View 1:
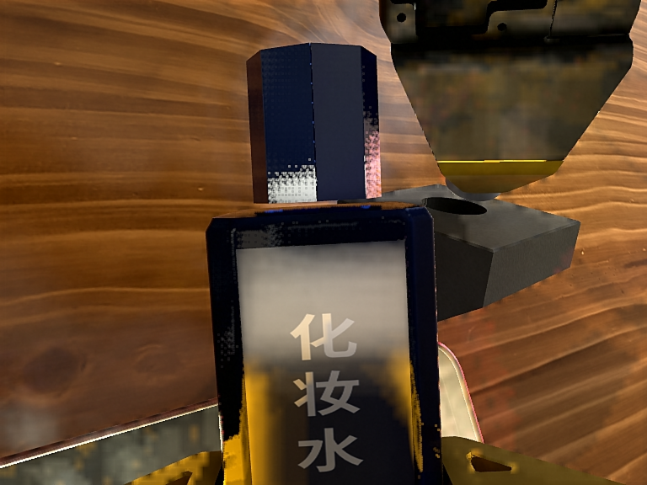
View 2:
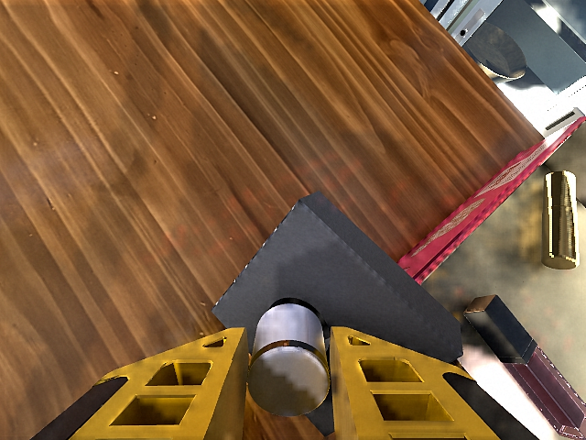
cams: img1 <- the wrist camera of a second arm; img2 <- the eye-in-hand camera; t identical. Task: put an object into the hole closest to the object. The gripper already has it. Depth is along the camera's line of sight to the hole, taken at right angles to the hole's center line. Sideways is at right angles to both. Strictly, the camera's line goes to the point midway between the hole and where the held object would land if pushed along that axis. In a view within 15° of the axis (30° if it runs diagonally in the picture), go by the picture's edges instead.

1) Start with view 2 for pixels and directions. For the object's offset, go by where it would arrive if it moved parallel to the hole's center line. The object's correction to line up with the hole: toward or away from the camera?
Away
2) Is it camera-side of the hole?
Yes.
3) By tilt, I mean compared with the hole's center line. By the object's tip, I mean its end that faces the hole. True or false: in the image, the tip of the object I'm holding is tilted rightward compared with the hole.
False
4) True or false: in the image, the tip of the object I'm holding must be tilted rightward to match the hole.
True
